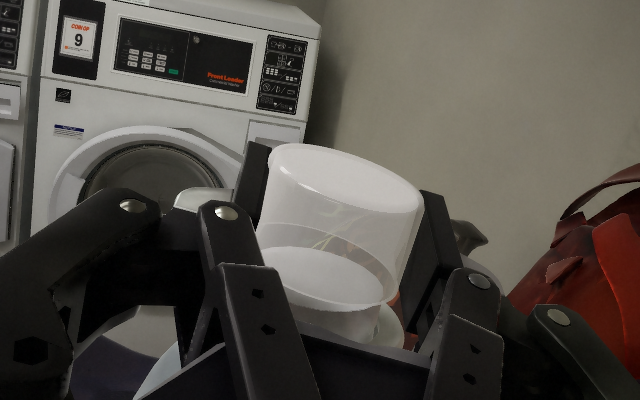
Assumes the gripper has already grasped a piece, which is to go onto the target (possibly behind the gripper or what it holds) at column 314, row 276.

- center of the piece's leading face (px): [319, 261]
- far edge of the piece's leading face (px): [326, 232]
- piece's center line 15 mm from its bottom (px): [336, 212]
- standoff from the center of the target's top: 6.5 mm
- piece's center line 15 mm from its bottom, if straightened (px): [330, 210]
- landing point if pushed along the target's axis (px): [314, 282]
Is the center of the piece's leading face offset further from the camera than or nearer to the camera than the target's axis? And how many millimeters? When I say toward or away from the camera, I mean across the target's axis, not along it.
4.0 mm nearer
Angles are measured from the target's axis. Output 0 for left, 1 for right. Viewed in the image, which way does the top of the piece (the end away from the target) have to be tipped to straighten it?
0
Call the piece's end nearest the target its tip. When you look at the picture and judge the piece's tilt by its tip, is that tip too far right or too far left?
The tip is too far left.
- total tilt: 5.9°
